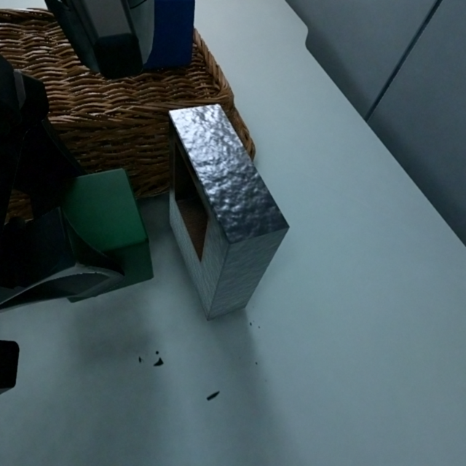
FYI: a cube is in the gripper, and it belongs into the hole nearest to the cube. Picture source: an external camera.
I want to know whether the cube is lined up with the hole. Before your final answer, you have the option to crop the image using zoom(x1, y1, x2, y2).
zoom(20, 120, 260, 360)
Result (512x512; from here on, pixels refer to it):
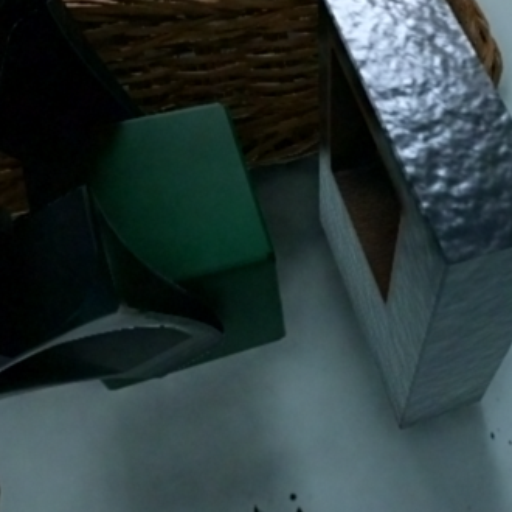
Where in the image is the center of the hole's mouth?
(360, 183)
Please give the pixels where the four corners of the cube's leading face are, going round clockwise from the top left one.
(225, 98), (276, 257), (288, 339), (246, 202)
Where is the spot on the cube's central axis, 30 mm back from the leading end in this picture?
(144, 254)
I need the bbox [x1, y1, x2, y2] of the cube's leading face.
[225, 98, 288, 339]
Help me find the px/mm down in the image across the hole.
3.7
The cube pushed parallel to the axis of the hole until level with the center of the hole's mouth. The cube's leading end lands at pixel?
(355, 201)
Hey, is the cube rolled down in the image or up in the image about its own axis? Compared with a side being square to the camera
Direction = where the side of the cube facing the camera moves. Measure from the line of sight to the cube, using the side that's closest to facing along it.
Up
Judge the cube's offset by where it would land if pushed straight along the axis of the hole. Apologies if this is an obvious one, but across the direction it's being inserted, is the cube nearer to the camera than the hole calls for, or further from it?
further
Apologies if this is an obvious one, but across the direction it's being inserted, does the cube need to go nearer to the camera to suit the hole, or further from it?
nearer
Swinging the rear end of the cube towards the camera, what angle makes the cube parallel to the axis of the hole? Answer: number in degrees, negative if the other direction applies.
1
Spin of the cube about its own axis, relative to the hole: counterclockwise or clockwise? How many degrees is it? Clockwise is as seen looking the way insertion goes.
Clockwise, 2°
